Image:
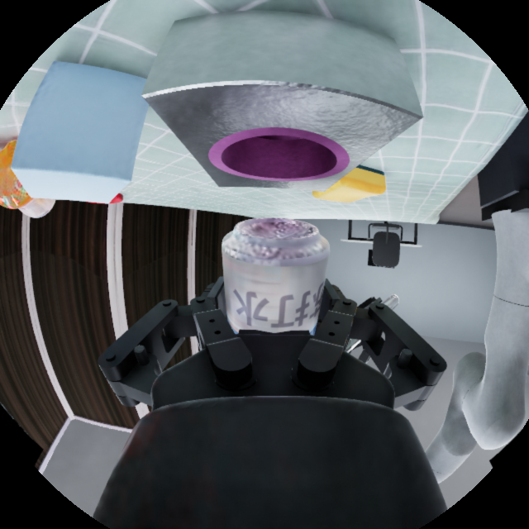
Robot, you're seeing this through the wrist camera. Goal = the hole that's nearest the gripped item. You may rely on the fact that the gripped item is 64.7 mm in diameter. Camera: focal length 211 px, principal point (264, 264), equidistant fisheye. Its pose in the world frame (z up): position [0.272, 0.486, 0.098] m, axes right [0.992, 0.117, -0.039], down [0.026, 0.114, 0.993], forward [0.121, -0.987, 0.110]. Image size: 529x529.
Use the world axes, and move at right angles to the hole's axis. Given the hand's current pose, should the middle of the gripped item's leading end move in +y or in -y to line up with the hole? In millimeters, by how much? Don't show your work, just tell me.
3.6 mm +y
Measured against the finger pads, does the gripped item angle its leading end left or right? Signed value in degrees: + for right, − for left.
+1
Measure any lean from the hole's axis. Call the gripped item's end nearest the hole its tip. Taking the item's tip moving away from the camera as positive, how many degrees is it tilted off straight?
-19°
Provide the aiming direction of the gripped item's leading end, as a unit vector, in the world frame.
[-0.05, 0.31, -0.95]
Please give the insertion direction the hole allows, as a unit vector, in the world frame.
[0.00, 0.00, -1.00]
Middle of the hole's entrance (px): (278, 162)
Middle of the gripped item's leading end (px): (276, 226)
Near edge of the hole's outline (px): (279, 135)
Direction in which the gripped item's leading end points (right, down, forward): [0.02, -0.91, -0.42]
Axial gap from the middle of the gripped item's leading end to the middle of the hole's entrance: 38.4 mm
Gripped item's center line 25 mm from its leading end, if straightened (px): (274, 268)
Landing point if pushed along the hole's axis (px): (278, 164)
